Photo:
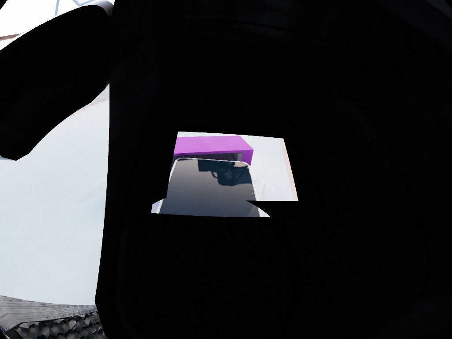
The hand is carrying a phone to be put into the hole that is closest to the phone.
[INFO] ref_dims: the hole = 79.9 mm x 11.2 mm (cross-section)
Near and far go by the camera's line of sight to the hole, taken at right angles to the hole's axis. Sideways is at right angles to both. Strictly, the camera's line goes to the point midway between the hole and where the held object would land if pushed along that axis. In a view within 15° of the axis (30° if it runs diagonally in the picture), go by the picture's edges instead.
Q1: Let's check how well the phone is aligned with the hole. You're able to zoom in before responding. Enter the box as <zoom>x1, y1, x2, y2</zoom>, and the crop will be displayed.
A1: <zoom>130, 120, 260, 250</zoom>
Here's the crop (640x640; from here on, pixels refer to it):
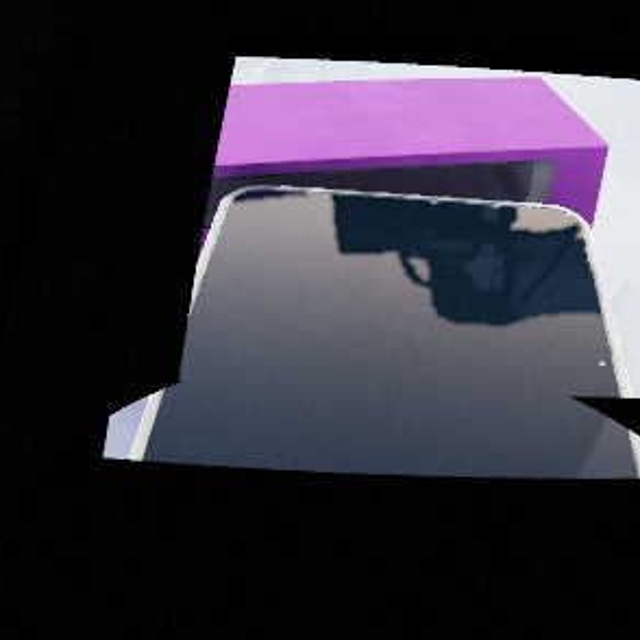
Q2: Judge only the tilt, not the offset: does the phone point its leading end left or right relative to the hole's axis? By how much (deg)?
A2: Right, 15.8 degrees
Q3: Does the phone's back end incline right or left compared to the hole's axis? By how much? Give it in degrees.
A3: Left, 15.8 degrees
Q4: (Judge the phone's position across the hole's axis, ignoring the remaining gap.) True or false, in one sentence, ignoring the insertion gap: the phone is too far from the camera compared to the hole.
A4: True, it is too far from the camera.
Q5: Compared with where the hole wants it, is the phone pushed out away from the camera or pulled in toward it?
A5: Pushed out
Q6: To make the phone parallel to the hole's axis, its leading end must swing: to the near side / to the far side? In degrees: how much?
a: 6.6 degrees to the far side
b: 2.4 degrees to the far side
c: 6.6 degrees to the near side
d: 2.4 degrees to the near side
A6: c
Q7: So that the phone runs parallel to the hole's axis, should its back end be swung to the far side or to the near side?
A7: Far side
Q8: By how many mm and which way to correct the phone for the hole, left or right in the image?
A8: 5.4 mm left
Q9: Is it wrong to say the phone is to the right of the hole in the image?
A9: No
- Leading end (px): [405, 211]
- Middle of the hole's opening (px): [368, 193]
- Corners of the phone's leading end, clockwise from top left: [245, 181], [568, 204], [561, 241], [246, 219]
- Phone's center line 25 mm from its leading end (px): [401, 277]
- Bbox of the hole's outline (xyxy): [191, 162, 534, 227]
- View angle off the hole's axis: 31.9 degrees
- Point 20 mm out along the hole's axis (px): [391, 238]
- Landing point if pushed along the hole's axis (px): [394, 190]
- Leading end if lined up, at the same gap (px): [379, 214]
